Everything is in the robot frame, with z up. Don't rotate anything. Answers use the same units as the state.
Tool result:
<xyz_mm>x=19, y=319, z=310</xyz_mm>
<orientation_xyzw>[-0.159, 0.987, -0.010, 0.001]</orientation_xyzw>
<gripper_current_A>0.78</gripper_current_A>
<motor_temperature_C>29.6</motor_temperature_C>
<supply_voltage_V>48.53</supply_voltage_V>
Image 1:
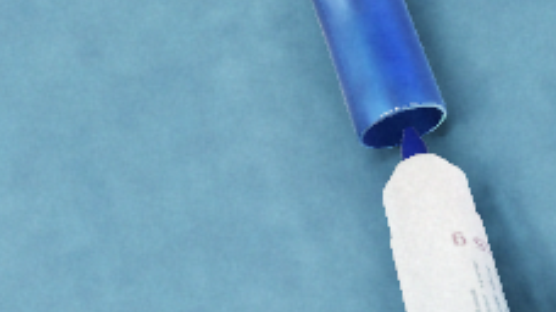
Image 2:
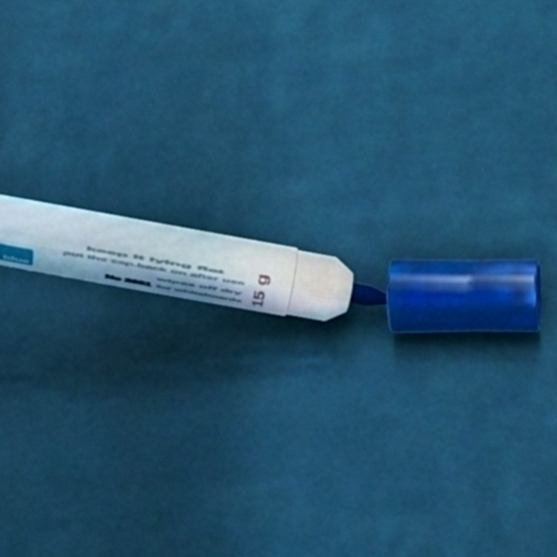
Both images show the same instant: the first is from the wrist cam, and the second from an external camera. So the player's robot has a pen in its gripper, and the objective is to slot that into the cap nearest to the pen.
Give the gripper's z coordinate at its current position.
310
